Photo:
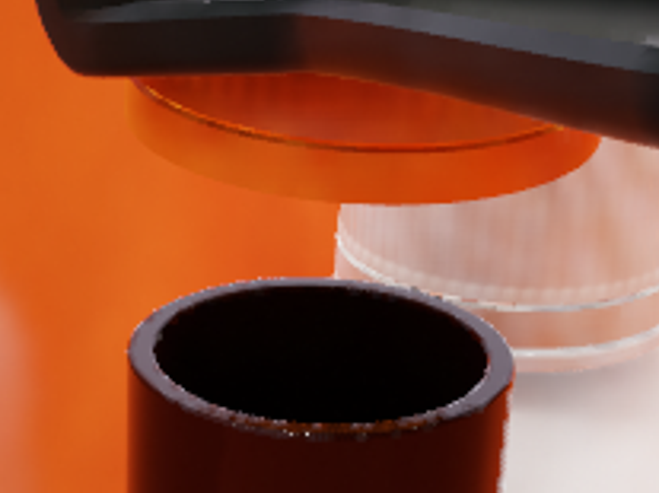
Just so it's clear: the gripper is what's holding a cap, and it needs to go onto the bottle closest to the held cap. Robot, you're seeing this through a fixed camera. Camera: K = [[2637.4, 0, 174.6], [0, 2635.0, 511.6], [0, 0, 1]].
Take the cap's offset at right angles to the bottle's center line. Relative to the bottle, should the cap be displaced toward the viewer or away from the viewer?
Toward the viewer
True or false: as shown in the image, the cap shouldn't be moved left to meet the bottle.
False
